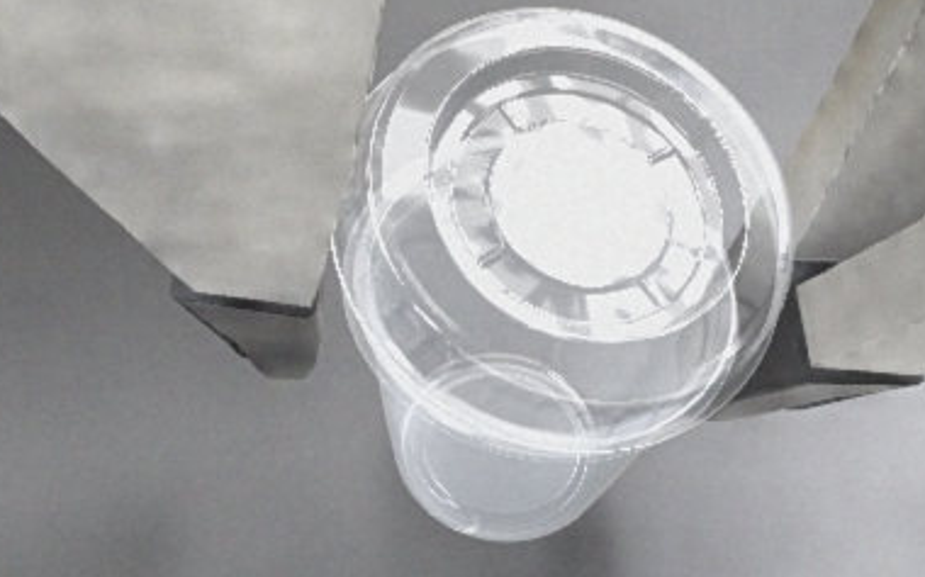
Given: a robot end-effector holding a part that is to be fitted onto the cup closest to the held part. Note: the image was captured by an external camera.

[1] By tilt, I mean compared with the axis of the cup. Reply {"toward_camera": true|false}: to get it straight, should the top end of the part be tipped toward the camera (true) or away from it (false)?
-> {"toward_camera": false}

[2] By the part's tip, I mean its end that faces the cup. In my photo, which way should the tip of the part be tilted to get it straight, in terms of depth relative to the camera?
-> Toward the camera

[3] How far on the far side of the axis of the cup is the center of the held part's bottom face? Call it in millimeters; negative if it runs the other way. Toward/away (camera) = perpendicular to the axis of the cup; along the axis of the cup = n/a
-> -2.5

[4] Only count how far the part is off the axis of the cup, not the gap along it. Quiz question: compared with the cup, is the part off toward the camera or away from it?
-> Toward it
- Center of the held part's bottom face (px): [566, 224]
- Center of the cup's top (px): [548, 276]
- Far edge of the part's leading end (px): [620, 51]
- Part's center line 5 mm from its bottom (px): [581, 200]
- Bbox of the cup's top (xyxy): [342, 130, 745, 455]
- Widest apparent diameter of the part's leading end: 473 px
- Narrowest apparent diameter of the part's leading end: 396 px
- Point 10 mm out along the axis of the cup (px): [565, 217]
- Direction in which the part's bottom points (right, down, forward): [-0.31, 0.48, 0.82]
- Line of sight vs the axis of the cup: 39.1 degrees
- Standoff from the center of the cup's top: 11.8 mm
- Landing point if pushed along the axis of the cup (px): [546, 295]
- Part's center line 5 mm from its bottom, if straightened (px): [575, 192]
